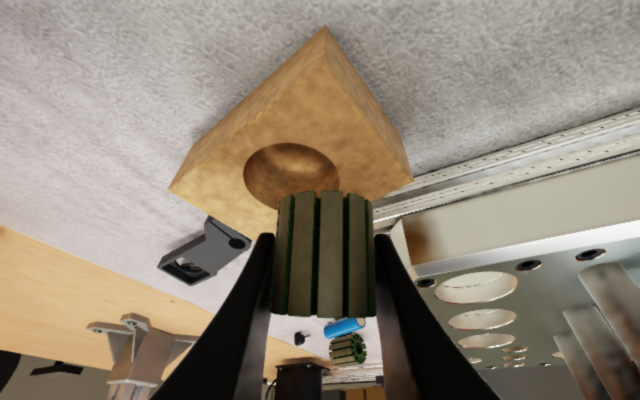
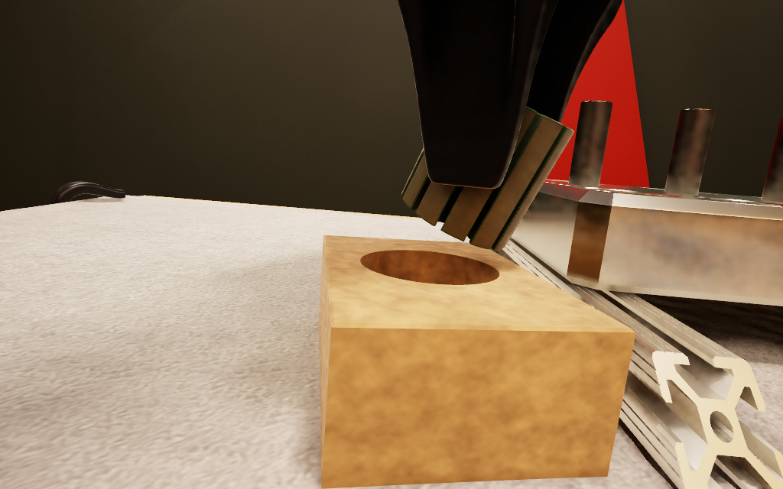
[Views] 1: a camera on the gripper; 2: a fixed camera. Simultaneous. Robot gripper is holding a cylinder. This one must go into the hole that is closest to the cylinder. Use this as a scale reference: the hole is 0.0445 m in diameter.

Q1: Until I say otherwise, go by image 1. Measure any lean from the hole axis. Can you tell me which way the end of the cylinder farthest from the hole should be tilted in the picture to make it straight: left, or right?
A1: Left

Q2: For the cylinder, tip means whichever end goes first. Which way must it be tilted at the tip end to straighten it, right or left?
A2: right

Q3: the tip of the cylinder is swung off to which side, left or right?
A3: left

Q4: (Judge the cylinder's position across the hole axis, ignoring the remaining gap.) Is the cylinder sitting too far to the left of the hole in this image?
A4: No

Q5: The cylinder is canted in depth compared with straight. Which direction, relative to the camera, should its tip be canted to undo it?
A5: Away from the camera
